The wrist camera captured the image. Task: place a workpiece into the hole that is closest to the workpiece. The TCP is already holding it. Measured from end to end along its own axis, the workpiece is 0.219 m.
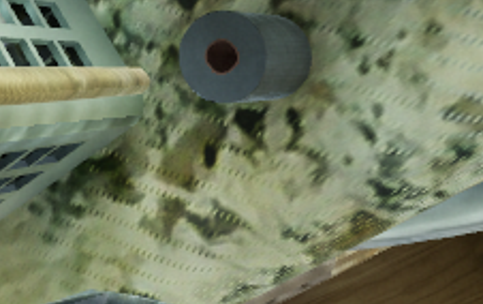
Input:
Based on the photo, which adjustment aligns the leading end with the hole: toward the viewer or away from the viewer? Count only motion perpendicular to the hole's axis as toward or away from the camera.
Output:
toward
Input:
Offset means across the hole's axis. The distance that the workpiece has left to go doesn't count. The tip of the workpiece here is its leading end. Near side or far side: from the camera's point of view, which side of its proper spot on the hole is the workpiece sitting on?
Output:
Far side
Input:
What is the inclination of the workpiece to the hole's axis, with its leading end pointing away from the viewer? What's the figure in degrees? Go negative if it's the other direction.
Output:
13
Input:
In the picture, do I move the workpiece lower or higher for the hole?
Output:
Move it higher in the picture.
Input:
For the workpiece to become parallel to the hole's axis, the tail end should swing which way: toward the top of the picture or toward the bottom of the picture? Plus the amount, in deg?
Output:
0°
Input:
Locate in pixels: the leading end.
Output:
(137, 81)
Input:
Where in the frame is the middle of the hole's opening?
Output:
(221, 56)
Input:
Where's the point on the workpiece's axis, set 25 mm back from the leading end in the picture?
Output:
(111, 82)
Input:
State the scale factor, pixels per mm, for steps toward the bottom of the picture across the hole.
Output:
4.4
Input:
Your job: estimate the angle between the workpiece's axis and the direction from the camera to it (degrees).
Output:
11°
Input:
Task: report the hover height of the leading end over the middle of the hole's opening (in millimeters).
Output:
30.2 mm
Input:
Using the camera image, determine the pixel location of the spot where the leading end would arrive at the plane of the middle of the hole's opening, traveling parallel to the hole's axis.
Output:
(191, 79)
